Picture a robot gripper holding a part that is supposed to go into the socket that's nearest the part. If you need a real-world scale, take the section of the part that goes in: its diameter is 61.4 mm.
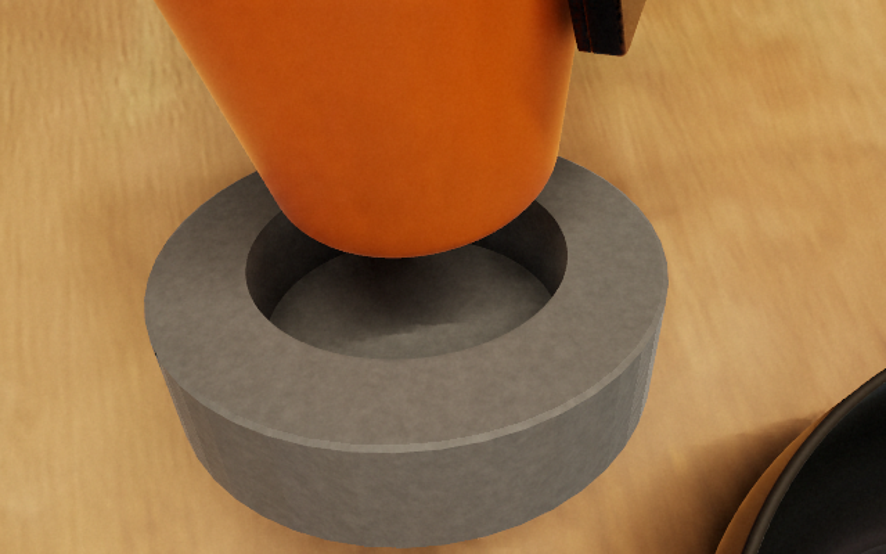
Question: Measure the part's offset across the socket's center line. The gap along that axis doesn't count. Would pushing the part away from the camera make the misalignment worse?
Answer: Yes

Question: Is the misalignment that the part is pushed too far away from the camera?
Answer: Yes

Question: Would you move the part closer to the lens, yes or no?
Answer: Yes

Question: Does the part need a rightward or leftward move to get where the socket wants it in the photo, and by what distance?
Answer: Leftward, 3.1 mm

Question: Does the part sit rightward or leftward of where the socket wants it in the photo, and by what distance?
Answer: Rightward, 3.1 mm

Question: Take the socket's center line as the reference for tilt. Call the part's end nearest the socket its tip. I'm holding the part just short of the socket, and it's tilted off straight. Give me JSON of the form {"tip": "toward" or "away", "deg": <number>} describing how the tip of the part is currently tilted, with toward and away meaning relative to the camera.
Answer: {"tip": "away", "deg": 10}

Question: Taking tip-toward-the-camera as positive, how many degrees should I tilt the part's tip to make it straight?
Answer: 10 degrees

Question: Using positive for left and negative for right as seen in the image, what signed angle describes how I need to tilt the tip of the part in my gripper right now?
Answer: 6°

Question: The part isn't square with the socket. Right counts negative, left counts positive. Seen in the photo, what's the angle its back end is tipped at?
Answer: 6°
